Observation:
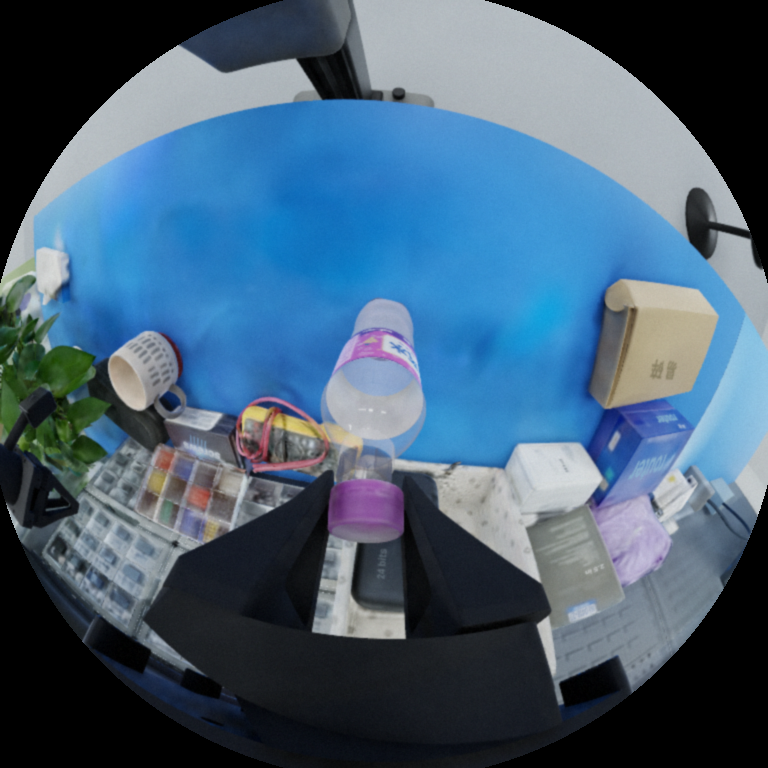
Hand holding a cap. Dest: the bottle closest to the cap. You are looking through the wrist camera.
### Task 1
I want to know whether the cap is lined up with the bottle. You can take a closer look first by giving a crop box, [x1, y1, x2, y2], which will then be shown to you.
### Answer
[310, 460, 420, 570]
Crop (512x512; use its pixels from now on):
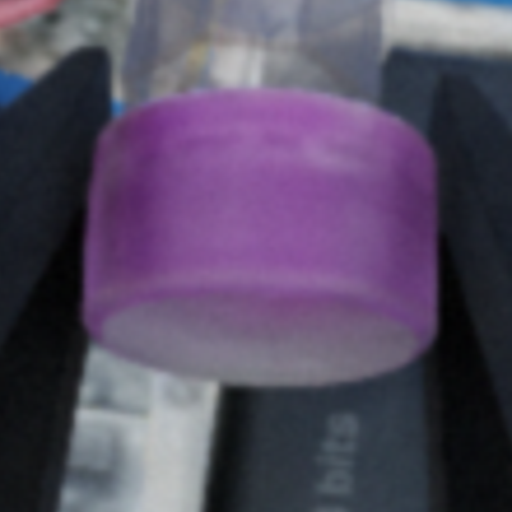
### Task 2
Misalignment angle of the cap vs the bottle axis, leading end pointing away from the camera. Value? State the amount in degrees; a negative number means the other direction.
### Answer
-11
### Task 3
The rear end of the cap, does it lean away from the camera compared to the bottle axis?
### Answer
Yes
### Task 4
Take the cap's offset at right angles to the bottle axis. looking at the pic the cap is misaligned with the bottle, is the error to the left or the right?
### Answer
to the right
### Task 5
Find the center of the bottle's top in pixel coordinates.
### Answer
[248, 120]
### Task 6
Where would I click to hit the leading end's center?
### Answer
[264, 165]
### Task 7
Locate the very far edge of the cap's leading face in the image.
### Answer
[254, 228]
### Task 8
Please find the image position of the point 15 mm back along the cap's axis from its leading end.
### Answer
[259, 323]
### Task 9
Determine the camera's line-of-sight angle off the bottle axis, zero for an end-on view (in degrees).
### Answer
52°
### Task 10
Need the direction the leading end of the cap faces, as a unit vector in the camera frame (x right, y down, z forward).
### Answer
[0.00, -0.66, 0.75]
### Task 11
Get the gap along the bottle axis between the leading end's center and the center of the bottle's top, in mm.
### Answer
5.2 mm
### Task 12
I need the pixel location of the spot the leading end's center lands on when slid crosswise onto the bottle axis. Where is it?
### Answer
[242, 165]
